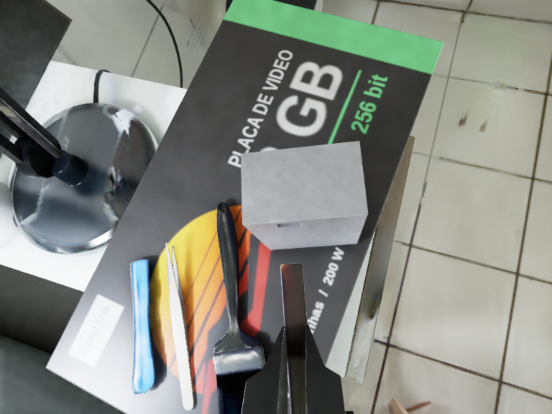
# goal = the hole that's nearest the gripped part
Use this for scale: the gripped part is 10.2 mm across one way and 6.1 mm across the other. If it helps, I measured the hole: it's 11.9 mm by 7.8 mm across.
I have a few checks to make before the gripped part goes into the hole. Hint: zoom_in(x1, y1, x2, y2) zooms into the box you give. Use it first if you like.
zoom_in(190, 170, 350, 330)
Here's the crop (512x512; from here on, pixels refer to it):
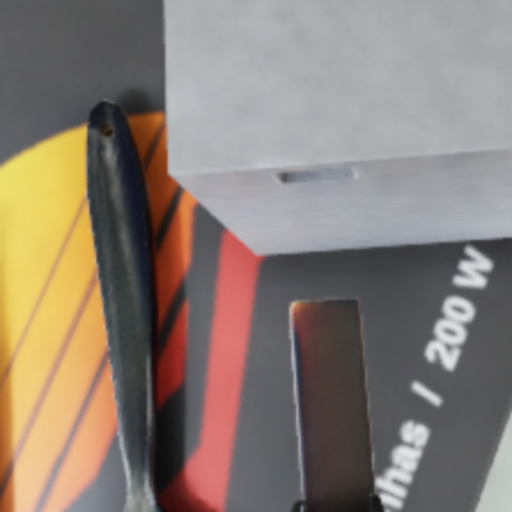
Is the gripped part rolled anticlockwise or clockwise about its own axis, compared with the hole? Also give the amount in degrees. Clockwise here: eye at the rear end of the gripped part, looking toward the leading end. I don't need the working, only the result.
9° clockwise
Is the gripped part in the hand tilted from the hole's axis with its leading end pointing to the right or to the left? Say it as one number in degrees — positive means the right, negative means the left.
-1
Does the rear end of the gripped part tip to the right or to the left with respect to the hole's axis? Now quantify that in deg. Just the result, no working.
1° right
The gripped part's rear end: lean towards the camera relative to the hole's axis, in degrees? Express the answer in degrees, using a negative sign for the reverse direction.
0
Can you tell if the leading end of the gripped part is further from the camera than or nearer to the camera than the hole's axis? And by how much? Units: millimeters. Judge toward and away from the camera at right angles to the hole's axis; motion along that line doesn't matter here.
0 mm
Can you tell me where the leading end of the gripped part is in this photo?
(323, 301)
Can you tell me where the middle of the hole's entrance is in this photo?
(317, 175)
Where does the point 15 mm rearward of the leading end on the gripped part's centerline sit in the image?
(331, 406)
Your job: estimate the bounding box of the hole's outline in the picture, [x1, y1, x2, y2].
[274, 166, 358, 183]
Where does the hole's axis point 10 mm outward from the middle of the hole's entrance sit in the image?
(321, 241)
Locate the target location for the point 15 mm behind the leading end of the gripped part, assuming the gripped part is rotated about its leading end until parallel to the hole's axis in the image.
(329, 406)
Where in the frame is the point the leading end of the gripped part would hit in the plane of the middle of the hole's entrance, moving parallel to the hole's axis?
(316, 176)
